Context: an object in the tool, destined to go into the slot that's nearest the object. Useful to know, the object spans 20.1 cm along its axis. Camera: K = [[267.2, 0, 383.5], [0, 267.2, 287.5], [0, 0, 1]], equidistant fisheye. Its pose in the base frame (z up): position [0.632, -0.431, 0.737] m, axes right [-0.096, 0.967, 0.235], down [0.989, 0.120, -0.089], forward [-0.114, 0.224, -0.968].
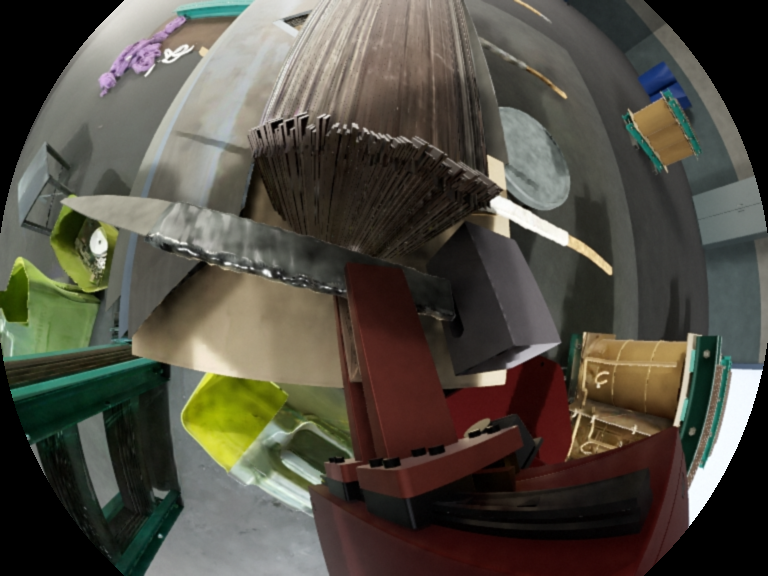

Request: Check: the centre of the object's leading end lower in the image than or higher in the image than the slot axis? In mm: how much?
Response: higher, 6.7 mm
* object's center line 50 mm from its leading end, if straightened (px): [348, 288]
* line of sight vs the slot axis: 48°
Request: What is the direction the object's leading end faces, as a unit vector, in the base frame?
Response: [0.12, 0.98, -0.13]
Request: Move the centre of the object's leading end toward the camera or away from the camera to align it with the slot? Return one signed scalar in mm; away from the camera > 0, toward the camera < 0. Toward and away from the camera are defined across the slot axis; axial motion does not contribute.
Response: 2.2
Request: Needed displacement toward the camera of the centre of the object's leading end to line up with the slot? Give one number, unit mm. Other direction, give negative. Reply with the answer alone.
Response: -2.2
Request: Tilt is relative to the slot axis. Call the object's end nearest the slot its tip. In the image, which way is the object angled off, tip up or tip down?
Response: Tip down
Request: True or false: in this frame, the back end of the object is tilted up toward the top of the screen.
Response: True
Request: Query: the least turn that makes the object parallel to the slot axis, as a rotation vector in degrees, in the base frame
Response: [-6, 2, 8]
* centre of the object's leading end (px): [451, 300]
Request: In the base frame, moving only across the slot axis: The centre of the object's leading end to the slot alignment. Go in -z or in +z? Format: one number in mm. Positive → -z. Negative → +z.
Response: 2.6
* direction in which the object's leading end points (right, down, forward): [0.91, 0.25, 0.34]
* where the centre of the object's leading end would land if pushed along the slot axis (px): [456, 301]
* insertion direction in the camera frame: [0.89, 0.12, 0.45]
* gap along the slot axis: 3.7 mm
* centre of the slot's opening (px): [452, 315]
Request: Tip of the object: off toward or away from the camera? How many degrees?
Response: Toward, 6°
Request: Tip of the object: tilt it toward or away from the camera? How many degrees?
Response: Away, 6°
